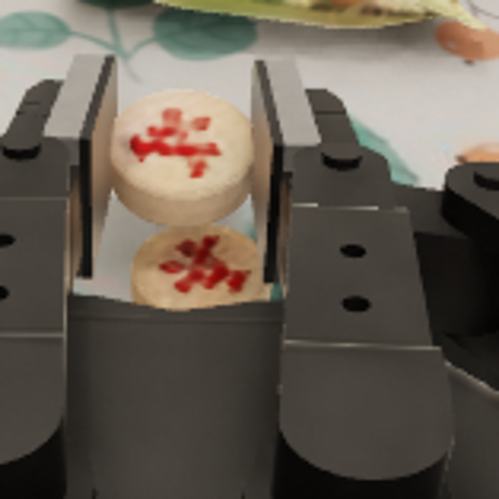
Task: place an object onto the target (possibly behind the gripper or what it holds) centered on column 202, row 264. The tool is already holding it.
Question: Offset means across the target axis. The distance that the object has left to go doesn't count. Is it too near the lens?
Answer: No
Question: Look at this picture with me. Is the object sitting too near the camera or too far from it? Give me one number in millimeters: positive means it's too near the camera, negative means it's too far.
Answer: -5 mm
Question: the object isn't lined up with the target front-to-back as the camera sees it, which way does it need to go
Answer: forward, toward the camera
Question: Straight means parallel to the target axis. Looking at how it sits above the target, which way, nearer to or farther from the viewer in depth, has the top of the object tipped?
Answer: Toward the viewer
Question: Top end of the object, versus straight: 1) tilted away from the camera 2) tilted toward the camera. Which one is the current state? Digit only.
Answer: 2
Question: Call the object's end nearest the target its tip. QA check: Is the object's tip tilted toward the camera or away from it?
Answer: The tip is tilted 10° away from the camera.
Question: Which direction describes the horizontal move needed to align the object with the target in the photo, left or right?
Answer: Right
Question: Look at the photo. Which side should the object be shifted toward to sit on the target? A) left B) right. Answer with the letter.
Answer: B
